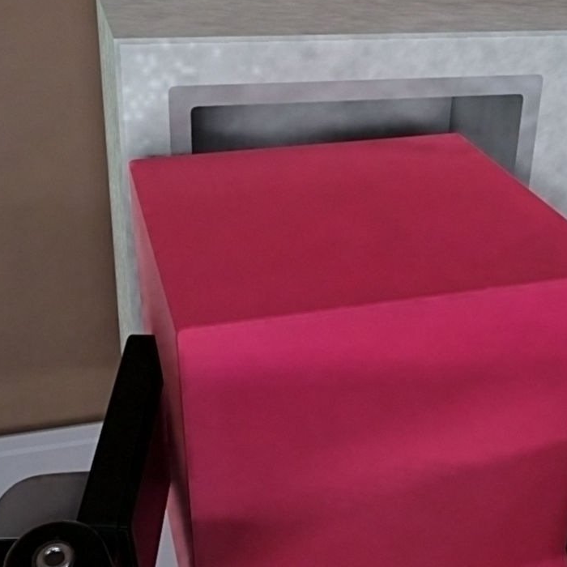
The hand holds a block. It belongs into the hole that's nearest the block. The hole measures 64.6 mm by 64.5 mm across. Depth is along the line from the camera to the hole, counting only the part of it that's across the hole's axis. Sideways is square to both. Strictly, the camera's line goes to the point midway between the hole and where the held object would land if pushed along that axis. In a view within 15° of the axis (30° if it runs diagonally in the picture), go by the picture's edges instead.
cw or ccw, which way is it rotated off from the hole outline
ccw
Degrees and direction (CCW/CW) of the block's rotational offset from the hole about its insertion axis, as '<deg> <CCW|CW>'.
2 CCW
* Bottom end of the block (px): [302, 295]
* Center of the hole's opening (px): [358, 258]
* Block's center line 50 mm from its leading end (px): [384, 444]
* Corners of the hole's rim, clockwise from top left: [190, 106], [524, 93], [489, 376], [199, 415]
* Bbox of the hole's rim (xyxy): [190, 93, 524, 415]
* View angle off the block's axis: 31°
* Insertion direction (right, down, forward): [-0.30, -0.43, 0.85]
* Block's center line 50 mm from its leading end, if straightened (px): [385, 445]
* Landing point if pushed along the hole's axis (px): [298, 287]
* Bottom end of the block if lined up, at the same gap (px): [363, 265]
